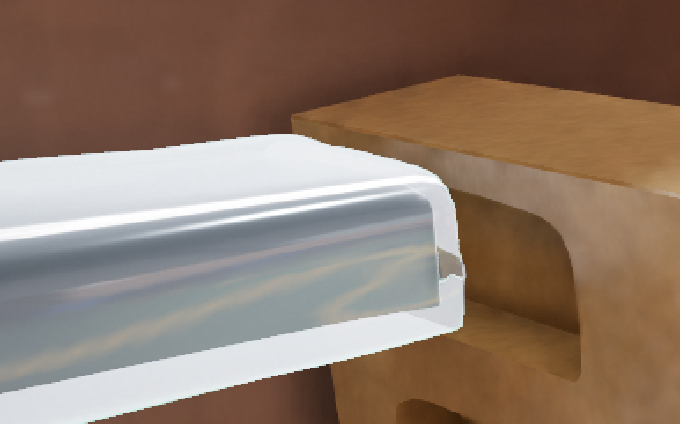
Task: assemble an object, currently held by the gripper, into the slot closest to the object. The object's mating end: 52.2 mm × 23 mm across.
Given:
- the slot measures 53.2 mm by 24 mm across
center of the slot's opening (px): (464, 268)
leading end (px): (357, 221)
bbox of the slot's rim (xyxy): [364, 175, 581, 378]
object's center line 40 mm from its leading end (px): (91, 278)
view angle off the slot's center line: 59°
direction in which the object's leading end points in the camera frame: [0.79, -0.21, 0.58]
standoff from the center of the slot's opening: 13.5 mm
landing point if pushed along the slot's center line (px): (436, 199)
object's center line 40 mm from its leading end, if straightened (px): (92, 297)
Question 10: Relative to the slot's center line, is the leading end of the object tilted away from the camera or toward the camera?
away
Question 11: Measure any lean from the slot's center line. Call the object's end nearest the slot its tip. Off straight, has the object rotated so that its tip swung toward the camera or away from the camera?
Away from the camera
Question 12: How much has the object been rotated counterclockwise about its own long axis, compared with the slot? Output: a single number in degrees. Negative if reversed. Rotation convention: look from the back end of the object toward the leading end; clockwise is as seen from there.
0
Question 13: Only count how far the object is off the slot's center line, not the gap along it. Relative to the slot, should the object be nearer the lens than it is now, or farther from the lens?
Nearer
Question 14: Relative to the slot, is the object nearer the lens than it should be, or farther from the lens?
Farther
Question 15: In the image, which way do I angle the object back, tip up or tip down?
Tip up
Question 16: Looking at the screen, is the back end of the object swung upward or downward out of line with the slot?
upward
